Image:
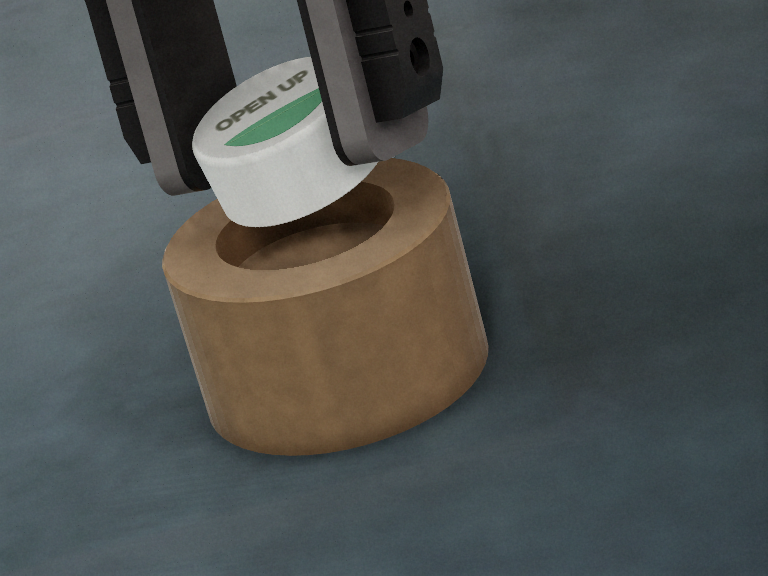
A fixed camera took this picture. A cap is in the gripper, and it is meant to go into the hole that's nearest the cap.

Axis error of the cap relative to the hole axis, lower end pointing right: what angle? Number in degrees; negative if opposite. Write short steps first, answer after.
Lower end at [305, 171]
10 mm back along its center line: [280, 124]
If it were straight, that would be at [290, 119]
The difference has a component of 11.7 px left
At about 5.9 px/mm, that's 11.7 / 5.9 = 2.0 mm
Its rear end leans asin(2.0 / 10) = 12° that way, so its lower end points right
Answer: 12

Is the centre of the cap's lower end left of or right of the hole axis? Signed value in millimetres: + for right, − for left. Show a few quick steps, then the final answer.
Lower end at [305, 171], hole at [304, 224]
Gap along the axis ≈ 10.4 mm
Pushed straight in, it lands at [320, 224]
Its miss has a component of 15.0 px right
Scale that way ≈ 5.77 px/mm
Offset = 15.0 / 5.77 = 2.6 mm
Answer: 2.6

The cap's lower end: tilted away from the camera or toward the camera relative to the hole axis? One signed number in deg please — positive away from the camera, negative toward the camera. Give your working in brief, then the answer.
Lower end at [305, 171]
10 mm back along its center line: [280, 124]
If it were straight, that would be at [290, 119]
The difference has a component of 1.3 px toward the camera
At about 2.24 px/mm, that's 1.3 / 2.24 = 0.6 mm
Its rear end leans asin(0.6 / 10) = 3° that way, so its lower end points away from the camera
Answer: 3

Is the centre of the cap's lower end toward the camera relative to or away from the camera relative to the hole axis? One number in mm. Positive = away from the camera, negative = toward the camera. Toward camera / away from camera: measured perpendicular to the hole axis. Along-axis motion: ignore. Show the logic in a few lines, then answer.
Lower end at [305, 171], hole at [304, 224]
Gap along the axis ≈ 10.4 mm
Pushed straight in, it lands at [320, 224]
Its miss has a component of 4.6 px toward the camera
Scale that way ≈ 2.4 px/mm
Offset = 4.6 / 2.4 = 1.9 mm
Answer: -1.9
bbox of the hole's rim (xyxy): [216, 181, 394, 270]
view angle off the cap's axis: 64°
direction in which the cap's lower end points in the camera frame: [0.41, 0.77, 0.49]
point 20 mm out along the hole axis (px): [275, 121]
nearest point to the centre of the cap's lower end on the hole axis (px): [289, 171]
